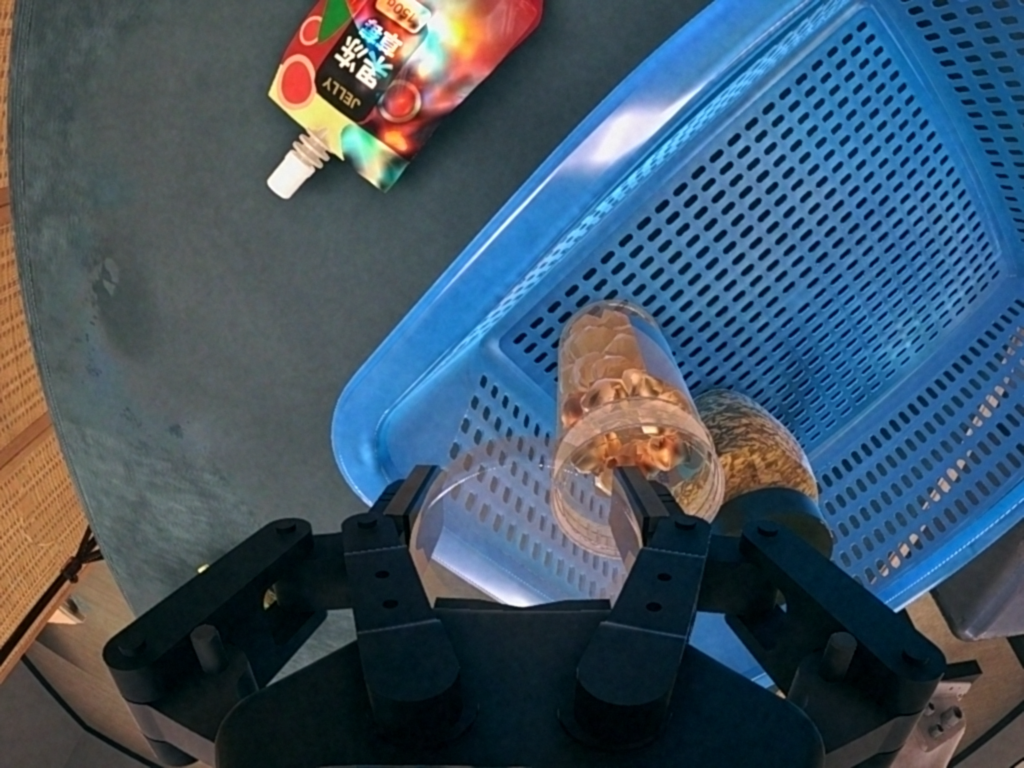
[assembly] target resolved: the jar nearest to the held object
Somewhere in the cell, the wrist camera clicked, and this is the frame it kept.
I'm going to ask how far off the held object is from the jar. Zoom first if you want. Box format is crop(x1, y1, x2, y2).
crop(170, 170, 740, 740)
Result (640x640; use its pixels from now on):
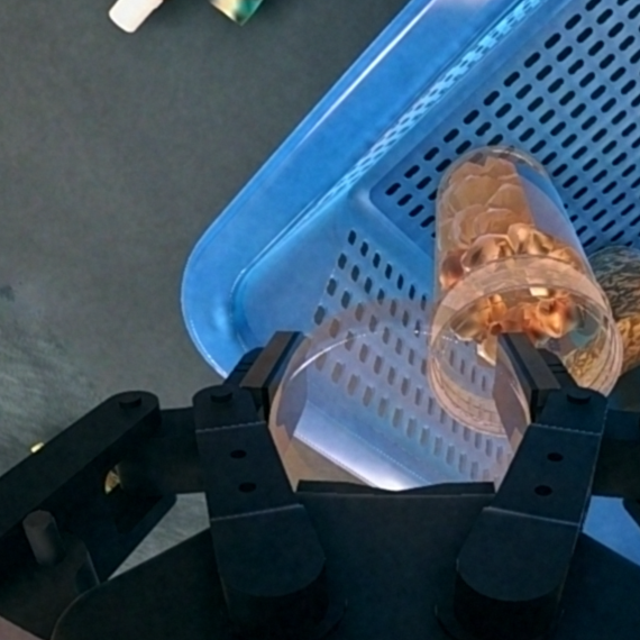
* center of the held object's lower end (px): (399, 411)
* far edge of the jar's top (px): (523, 438)
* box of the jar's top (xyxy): [427, 284, 623, 438]
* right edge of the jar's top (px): (623, 361)
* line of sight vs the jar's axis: 41°
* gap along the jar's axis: 27 mm
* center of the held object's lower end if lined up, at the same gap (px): (538, 441)
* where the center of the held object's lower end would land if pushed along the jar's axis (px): (406, 339)
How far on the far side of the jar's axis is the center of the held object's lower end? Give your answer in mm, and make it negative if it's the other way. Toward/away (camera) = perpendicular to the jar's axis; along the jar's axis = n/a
-13
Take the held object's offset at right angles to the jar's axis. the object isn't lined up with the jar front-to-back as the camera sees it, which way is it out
forward, toward the camera
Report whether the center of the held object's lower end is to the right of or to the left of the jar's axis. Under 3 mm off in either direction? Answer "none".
left
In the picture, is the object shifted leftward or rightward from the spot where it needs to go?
It's shifted leftward.
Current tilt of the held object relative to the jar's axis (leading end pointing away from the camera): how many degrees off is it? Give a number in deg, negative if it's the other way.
14
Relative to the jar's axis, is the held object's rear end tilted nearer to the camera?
yes
